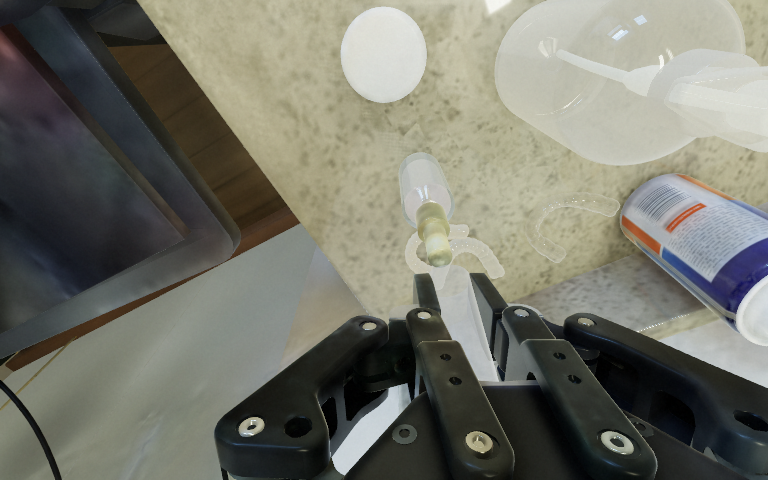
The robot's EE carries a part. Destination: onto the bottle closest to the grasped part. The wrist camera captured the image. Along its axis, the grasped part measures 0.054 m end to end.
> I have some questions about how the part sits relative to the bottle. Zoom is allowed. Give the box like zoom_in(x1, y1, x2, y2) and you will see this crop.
zoom_in(360, 240, 520, 400)
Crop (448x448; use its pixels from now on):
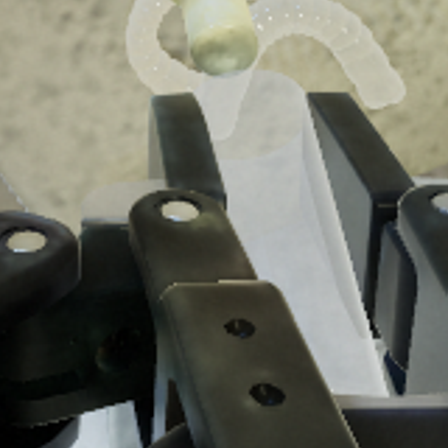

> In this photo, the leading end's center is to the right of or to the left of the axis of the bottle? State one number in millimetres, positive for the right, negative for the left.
0.4

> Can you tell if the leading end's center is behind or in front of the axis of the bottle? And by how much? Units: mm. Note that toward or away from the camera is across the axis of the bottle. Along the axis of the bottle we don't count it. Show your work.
Leading end at [243, 115], bottle at [225, 52]
Gap along the axis ≈ 15.9 mm
Pushed straight on, it lands at [230, 63]
Its miss has a component of 11.4 px away from the viewer
Scale that way ≈ 4.74 px/mm
Offset = 11.4 / 4.74 = 2.4 mm
So: behind, 2.4 mm

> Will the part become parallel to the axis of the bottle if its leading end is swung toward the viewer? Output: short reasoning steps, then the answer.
If it were straight, the part would be seen about 37° from end-on
It's seen about 46° from end-on
Its rear end leans 46 - 37 = 9° away from the viewer, so its leading end points toward the viewer
So: no
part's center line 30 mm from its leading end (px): [276, 267]
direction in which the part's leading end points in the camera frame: [-0.02, -0.63, 0.78]
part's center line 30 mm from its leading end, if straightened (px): [274, 243]
